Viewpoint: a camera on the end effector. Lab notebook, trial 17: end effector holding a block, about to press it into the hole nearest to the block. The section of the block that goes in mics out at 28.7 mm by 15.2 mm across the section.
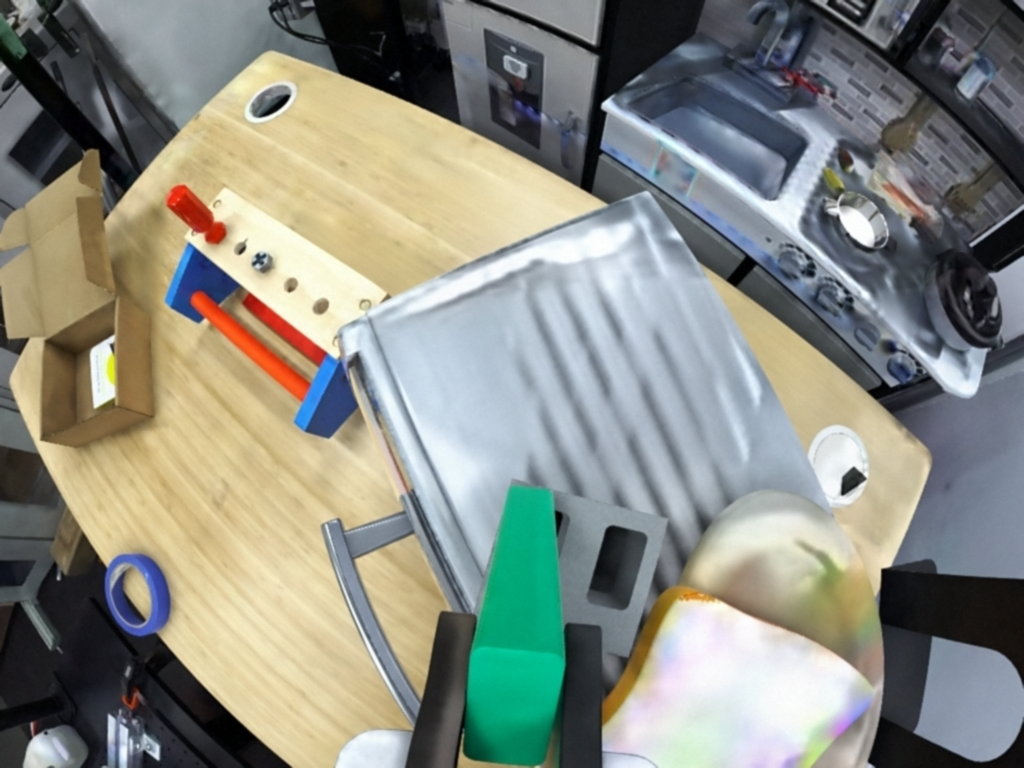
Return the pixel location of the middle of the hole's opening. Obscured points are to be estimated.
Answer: [538, 548]

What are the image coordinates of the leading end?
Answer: [526, 527]

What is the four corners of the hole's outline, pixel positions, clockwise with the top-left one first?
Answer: [527, 503], [571, 514], [549, 593], [505, 582]

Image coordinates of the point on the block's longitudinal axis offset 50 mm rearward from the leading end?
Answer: [520, 602]

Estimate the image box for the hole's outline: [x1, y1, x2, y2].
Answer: [505, 503, 571, 593]

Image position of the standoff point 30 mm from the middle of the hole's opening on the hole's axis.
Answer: [541, 559]

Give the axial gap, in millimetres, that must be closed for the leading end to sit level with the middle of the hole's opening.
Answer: Unclear when looking along the axis: roughly 0 to 11 mm. A look from the side would help.

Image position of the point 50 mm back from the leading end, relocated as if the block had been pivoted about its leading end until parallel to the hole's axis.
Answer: [526, 540]

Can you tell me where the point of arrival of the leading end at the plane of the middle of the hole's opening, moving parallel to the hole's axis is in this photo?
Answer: [526, 526]

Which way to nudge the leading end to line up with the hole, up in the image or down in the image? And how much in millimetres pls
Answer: down, 8.2 mm

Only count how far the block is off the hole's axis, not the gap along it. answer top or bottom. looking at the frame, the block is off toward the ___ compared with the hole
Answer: top

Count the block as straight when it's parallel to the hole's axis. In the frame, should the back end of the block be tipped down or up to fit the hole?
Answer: up

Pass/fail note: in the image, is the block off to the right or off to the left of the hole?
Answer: Off to the left

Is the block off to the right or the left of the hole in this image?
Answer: The left

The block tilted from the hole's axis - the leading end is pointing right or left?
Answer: right

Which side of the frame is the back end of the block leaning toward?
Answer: Left

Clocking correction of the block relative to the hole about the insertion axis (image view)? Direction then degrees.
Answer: CW 9 deg

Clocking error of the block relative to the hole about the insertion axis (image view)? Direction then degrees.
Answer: CCW 9 deg

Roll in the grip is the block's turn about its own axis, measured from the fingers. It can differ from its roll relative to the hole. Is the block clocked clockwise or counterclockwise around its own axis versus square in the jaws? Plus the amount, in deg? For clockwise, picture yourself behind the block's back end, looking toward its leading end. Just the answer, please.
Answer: counterclockwise, 1°
